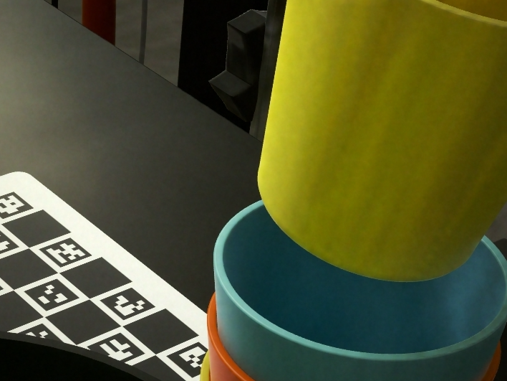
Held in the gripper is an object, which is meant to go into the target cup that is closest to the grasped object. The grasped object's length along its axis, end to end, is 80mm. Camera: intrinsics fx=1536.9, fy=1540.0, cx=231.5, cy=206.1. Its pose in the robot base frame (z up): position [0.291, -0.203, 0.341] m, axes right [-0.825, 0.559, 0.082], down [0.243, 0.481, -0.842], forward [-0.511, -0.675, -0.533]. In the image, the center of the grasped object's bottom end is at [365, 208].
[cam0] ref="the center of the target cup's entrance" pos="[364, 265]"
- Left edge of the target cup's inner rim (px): [224, 243]
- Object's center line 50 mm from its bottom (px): [430, 45]
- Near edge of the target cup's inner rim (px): [351, 350]
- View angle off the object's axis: 54.9 degrees
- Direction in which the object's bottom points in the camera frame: [-0.25, 0.76, 0.60]
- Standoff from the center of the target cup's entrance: 15.4 mm
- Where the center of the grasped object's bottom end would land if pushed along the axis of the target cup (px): [358, 258]
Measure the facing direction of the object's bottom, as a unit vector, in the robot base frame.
[0.08, -0.18, -0.98]
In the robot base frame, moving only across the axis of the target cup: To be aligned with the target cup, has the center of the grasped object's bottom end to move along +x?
Yes
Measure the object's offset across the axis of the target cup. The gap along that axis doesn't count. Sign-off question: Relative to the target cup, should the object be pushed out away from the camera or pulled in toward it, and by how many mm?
In toward the camera, 2.8 mm
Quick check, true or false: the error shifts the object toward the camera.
False
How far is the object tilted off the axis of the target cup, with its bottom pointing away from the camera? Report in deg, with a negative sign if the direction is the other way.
4.1
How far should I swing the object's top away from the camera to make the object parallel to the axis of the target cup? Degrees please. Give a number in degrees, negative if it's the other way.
4.1
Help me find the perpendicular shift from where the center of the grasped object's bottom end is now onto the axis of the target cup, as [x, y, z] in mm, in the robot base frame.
[0.6, 3.3, 0.0]
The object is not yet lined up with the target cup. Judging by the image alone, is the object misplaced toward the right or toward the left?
Toward the left
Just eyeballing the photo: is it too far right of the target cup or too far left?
It's too far left.
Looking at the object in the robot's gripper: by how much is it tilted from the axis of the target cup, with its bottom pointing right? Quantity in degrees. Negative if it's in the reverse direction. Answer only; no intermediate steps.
-10.5
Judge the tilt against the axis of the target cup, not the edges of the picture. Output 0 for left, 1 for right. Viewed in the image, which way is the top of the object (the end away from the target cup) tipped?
1
